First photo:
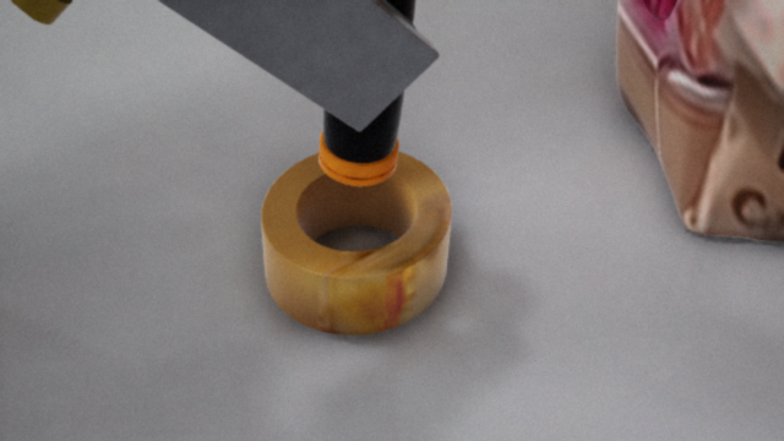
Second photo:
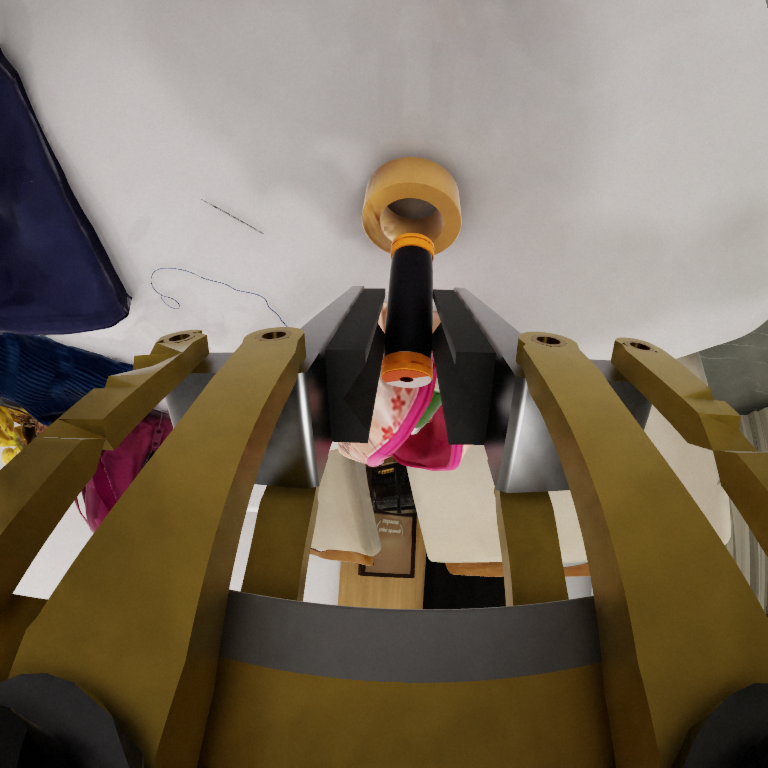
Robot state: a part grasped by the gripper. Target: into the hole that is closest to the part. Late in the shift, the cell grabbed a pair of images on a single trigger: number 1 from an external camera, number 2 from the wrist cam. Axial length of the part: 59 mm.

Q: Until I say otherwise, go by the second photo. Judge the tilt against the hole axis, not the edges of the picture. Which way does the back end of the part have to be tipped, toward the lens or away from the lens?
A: Toward the lens
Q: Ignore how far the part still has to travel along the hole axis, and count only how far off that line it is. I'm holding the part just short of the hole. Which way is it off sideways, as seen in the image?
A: Right.
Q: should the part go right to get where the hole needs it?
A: no
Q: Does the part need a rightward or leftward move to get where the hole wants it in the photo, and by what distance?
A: Leftward, 1 mm
